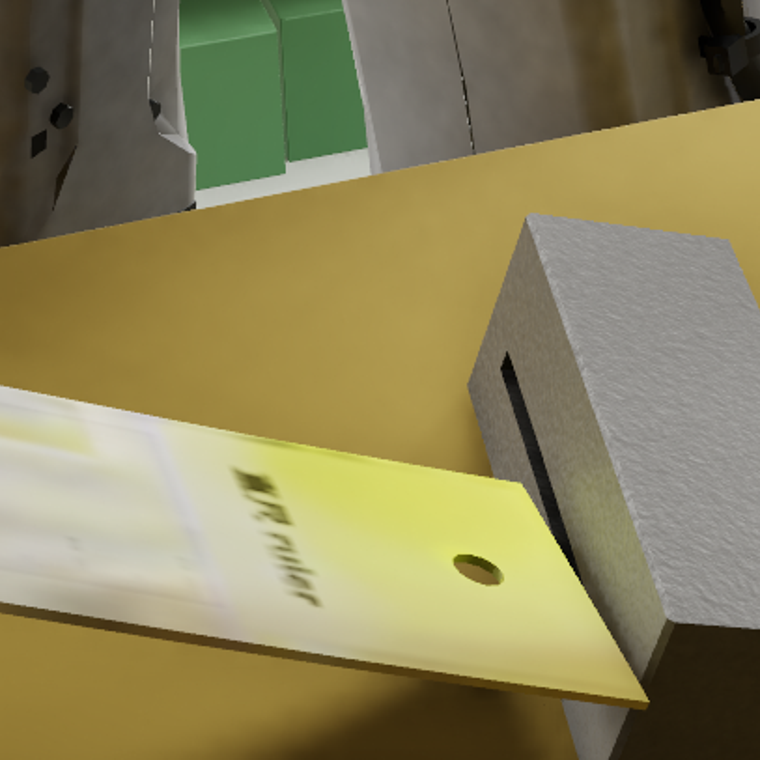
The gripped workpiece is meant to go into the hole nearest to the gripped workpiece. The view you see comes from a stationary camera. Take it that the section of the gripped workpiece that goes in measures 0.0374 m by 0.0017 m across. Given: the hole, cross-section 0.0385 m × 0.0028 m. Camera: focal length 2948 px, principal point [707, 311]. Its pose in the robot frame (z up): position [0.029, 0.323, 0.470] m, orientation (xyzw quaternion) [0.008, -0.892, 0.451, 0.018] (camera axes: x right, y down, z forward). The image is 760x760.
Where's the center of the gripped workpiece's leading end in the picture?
[580, 590]
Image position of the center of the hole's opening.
[540, 473]
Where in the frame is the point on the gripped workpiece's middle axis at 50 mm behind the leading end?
[83, 495]
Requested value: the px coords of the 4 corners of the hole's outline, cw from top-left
[507, 348], [585, 589], [576, 610], [500, 369]
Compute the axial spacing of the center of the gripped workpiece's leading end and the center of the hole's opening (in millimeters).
2.0 mm
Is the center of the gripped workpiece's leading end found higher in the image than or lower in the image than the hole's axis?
Lower
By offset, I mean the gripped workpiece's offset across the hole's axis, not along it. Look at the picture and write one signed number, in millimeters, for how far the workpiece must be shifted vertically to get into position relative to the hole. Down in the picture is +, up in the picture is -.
-11.1 mm
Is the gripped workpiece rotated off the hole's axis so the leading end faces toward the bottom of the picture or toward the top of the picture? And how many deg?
Down, 5°
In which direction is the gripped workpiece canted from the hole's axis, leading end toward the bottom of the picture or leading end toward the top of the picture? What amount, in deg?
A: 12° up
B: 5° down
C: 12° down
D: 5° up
B
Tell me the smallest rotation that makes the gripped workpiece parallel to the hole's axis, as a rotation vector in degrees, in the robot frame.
[-1, 9, -3]
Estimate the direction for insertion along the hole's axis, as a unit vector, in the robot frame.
[-0.93, -0.24, -0.28]
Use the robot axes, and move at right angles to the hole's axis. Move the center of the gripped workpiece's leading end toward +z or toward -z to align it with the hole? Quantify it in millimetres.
-z, 3.3 mm
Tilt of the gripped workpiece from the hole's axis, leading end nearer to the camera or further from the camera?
Further
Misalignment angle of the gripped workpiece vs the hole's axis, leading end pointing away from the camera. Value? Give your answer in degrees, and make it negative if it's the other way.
8
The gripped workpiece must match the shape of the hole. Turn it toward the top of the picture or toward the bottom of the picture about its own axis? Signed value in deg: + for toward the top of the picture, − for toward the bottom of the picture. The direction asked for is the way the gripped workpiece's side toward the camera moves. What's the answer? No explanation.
-9
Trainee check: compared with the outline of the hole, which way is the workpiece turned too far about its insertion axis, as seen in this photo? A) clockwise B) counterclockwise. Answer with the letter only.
B
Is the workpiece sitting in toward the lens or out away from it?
in
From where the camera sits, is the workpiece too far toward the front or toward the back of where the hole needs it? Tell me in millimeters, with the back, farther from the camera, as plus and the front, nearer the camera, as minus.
-19.7 mm
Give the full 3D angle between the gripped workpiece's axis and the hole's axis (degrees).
10°
